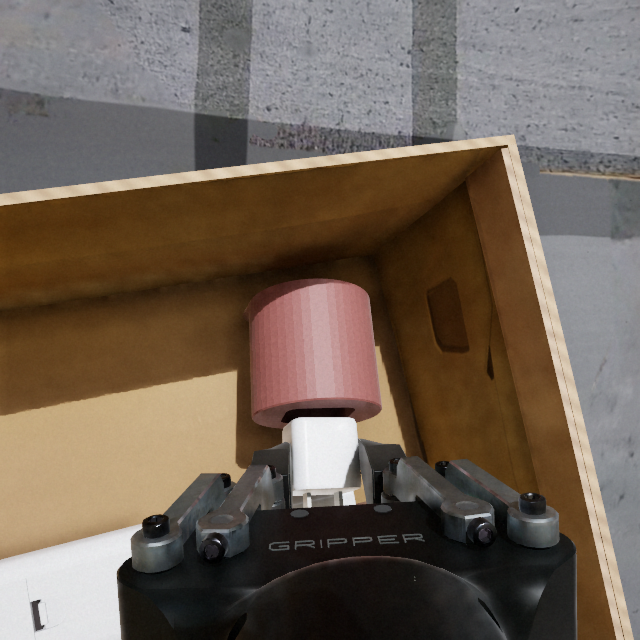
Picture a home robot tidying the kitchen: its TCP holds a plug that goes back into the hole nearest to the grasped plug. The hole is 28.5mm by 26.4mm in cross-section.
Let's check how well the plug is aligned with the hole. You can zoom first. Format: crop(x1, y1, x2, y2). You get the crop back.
crop(220, 370, 390, 540)
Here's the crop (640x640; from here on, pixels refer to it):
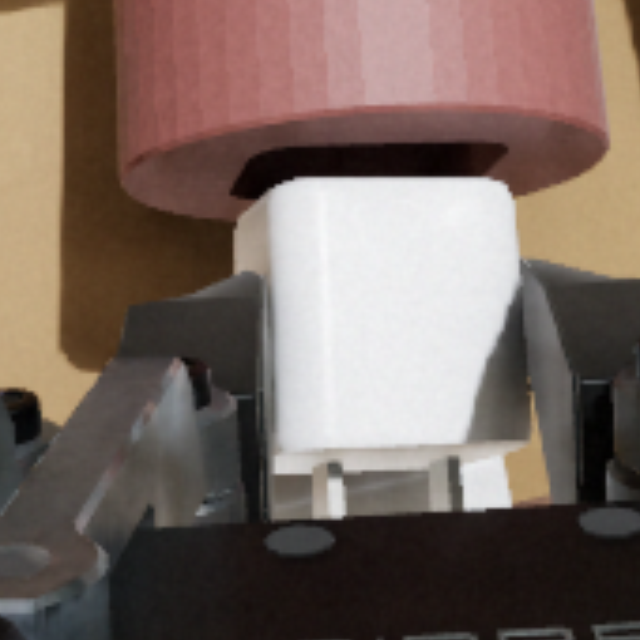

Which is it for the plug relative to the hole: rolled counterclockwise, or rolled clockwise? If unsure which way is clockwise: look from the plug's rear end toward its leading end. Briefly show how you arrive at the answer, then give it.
Across its leading end, its midline runs from (252, 196) to (484, 195)
Matched to the hole, that would run from (250, 198) to (487, 193)
So it's rolled about 5° clockwise
So: Clockwise

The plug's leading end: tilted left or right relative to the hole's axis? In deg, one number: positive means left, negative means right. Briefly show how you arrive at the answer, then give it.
Leading end at (370, 196)
30 mm back along its center line: (387, 486)
If it were straight, that would be at (391, 485)
The difference has a component of 4.1 px left
At about 9.73 px/mm, that's 4.1 / 9.73 = 0.4 mm
Its rear end leans asin(0.4 / 30) = 1° that way, so its leading end points right
So: -1

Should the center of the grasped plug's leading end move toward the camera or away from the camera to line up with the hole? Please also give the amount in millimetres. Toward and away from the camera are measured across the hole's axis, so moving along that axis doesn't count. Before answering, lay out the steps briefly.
Leading end at (370, 196), hole at (366, 172)
Gap along the axis ≈ 3.8 mm
Pushed straight in, it lands at (367, 161)
Its miss has a component of 10.4 px toward the camera
Scale that way ≈ 2.02 px/mm
Offset = 10.4 / 2.02 = 5.1 mm
So: Away, 5.1 mm

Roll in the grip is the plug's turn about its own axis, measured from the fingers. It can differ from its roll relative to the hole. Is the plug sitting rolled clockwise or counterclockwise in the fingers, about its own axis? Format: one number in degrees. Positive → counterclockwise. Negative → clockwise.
-15

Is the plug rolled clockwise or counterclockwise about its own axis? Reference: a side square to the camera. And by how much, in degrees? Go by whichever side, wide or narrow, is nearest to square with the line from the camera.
Clockwise, 17°

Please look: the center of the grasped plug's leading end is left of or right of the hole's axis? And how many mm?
Right, 0.2 mm

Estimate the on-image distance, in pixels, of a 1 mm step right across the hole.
9.0

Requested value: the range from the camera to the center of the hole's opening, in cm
23.9 cm

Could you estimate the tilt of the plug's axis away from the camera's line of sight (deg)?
79°

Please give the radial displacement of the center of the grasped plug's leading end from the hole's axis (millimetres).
5.1 mm
